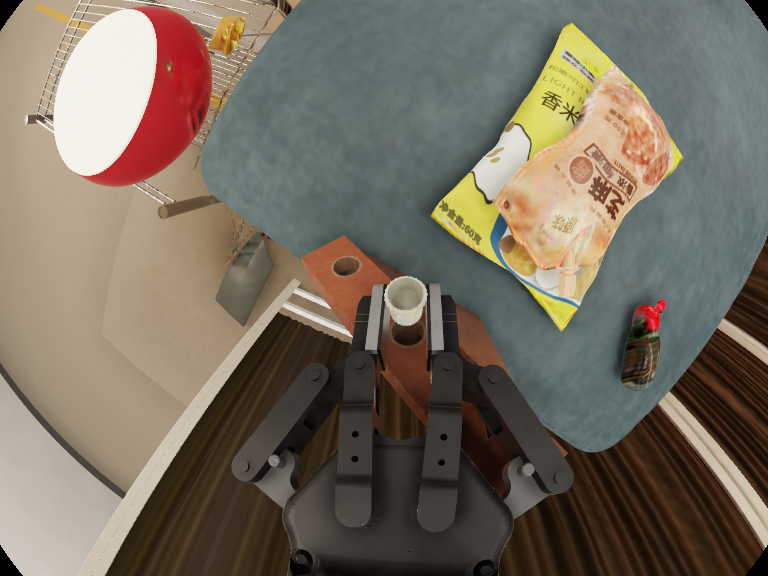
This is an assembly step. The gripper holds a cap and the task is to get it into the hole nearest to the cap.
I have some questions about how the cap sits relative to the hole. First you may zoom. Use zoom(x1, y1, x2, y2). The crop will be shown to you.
zoom(350, 240, 460, 350)
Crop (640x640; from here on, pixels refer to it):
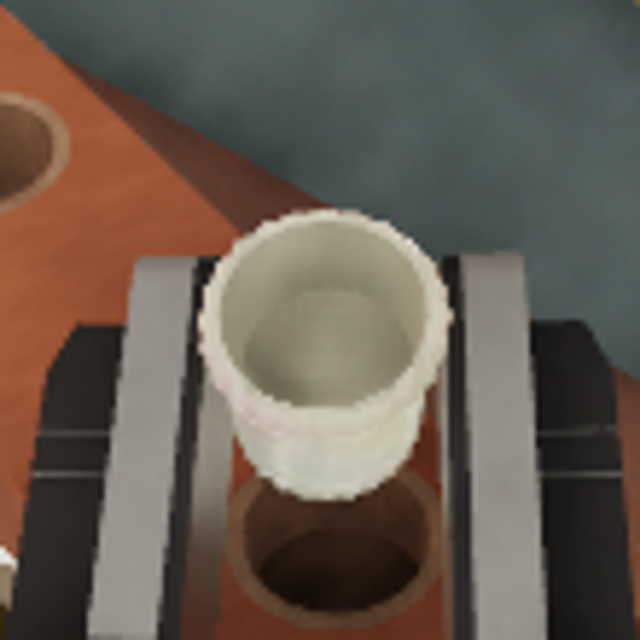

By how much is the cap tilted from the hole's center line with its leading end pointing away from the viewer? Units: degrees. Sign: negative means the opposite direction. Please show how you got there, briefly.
Leading end at [327, 422]
20 mm back along its center line: [316, 319]
If it were straight, that would be at [317, 272]
The difference has a component of 42.7 px toward the viewer
At about 9.41 px/mm, that's 42.7 / 9.41 = 4.5 mm
Its back end leans asin(4.5 / 20) = 13° that way, so its leading end points away from the viewer
So: +13
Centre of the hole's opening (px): [335, 534]
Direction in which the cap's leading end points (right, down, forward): [0.10, 0.48, 0.87]
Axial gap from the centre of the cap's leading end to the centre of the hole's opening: 17.5 mm
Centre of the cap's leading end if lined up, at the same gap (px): [328, 424]
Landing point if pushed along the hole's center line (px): [334, 531]
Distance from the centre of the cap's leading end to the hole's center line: 0.3 mm
